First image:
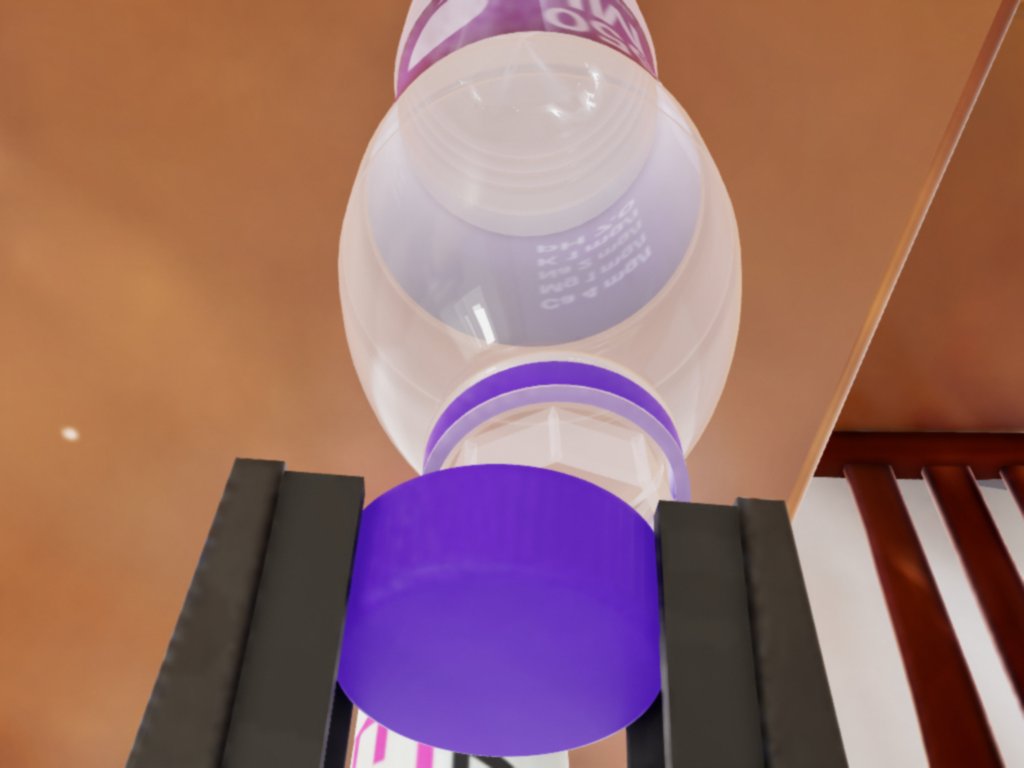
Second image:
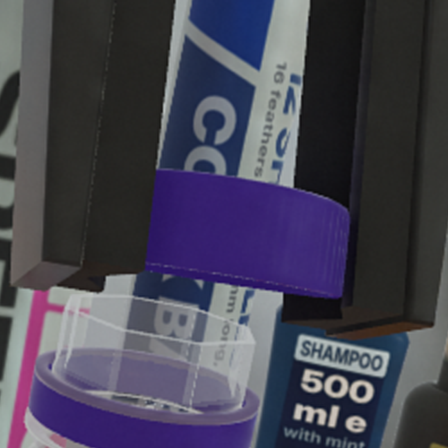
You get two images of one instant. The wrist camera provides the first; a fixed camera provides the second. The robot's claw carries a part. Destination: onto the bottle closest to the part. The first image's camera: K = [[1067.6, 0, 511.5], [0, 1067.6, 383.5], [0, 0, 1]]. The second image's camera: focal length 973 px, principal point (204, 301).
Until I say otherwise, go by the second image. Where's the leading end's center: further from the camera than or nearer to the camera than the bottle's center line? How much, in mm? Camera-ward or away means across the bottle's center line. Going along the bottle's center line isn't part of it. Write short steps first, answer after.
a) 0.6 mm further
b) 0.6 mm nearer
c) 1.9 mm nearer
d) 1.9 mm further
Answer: The second image: leading end at (220, 279), bottle at (160, 317)
The first image: leading end at (502, 573), bottle at (558, 553)
Let g be the gap along the axis, d the offset away from the second image's camera, and s the offset to the right in the second image
s ≈ 6.9 mm
In the second image it looks 6.6 mm out along the axis: 0.98 g + 0.19 d - 0.01 s = 6.6
In the first image it looks 1.6 mm out along the axis: 0.65 g + 0.67 d - 0.36 s = 1.6
Solving: g = 6.9 mm, d = -0.6 mm
So: b
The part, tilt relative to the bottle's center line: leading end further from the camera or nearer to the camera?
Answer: Nearer
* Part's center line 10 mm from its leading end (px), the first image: (498, 659)
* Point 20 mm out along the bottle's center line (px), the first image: (568, 697)
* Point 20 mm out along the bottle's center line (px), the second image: (188, 172)
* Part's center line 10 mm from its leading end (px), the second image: (231, 205)
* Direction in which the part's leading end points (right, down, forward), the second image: [-0.16, 0.99, -0.01]
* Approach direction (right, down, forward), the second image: [-0.19, 0.97, 0.17]
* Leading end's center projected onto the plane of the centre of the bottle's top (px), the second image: (210, 328)
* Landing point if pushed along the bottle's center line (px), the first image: (502, 530)
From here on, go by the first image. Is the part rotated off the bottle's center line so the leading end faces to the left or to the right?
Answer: Right
